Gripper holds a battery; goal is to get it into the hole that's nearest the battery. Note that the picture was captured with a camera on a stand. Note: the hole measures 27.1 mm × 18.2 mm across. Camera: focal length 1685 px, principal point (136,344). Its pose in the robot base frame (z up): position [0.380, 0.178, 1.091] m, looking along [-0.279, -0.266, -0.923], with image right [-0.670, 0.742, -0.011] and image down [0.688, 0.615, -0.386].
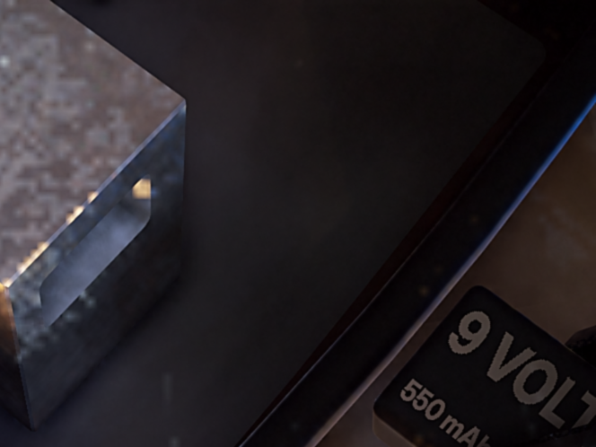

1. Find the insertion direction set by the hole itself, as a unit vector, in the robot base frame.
[0.03, -1.00, 0.00]
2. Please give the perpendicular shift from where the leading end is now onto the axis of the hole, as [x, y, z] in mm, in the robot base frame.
[16.4, 0.4, -7.2]
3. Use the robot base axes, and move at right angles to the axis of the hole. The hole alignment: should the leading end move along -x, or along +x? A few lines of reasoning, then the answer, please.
Move down in the image ≈ 17.9 mm, along [0.93, 0.02, -0.36]
Move farther from the camera ≈ 0.8 mm, along [-0.36, -0.01, -0.93]
x: 17.9 × 0.93 + 0.8 × -0.36 = 16.4 mm
Final answer: +x
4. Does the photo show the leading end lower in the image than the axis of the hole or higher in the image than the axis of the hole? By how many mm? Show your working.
Leading end at (420,356), hole at (96,251)
Gap along the axis ≈ 52.5 mm
Pushed straight in, it lands at (161,163)
Its miss has a component of 109.7 px up in the image
Scale that way ≈ 6.14 px/mm
Offset = 109.7 / 6.14 = 17.9 mm
Final answer: 17.9 mm higher
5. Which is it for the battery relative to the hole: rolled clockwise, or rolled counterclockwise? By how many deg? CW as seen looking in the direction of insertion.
9° counterclockwise
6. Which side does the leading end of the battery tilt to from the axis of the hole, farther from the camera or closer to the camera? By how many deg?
1° farther
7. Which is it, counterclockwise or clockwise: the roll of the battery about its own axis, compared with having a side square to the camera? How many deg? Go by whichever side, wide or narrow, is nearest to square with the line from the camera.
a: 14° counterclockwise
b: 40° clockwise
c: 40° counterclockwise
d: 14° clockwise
d
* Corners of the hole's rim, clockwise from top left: (150,169), (150,220), (45,331), (38,285)
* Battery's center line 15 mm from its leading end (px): (499,415)
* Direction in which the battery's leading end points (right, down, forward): [-0.75, -0.60, 0.28]
